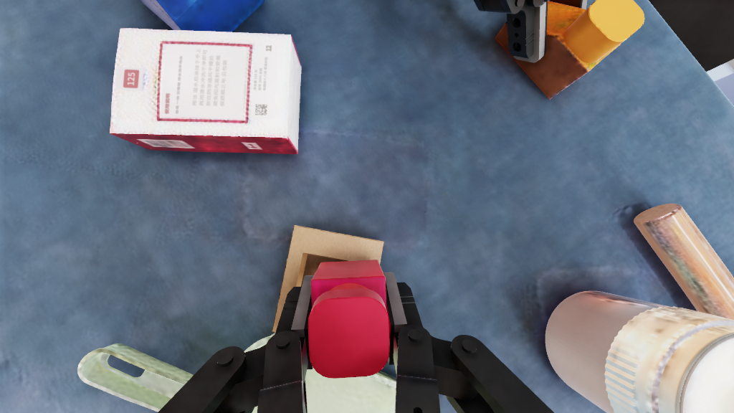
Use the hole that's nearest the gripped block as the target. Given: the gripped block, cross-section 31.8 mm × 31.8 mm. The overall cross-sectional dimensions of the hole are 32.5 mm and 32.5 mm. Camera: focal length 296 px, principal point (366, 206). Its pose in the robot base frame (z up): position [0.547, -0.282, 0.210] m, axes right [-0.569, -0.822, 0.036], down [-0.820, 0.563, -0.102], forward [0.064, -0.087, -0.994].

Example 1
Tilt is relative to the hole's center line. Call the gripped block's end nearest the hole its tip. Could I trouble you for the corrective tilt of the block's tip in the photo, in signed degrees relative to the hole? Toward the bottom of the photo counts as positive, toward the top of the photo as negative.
+6.4°

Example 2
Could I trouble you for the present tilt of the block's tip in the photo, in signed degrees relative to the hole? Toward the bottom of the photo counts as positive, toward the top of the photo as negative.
-6.4°

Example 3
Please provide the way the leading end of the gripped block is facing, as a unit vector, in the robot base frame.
[0.10, -0.05, -0.99]

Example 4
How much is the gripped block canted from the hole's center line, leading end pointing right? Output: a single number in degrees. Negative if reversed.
-0.7

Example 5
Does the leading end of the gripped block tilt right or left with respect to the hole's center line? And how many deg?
left, 0.7 deg

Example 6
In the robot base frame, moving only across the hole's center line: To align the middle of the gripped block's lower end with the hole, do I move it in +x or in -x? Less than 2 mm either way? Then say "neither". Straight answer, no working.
+x

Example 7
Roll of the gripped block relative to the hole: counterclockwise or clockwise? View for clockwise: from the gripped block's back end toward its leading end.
counterclockwise

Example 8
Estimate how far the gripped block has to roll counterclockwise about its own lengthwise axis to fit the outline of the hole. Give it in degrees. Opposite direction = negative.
-12.9

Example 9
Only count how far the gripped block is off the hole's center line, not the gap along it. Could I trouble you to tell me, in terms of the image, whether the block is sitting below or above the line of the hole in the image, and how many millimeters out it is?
Below, 1.1 mm

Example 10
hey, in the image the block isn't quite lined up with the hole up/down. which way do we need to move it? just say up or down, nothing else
up
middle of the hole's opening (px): (325, 285)
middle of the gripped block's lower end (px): (350, 289)
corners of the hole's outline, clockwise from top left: (303, 252), (358, 262), (348, 320), (291, 309)
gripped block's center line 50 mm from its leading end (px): (349, 327)
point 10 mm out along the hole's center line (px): (323, 289)
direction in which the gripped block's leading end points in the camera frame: [-0.05, -0.01, 1.00]

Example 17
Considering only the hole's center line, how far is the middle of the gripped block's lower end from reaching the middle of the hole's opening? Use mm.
Unclear from nearly end-on: roughly 0 to 14 mm. A look from the side would help.
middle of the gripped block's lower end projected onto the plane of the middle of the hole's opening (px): (350, 287)
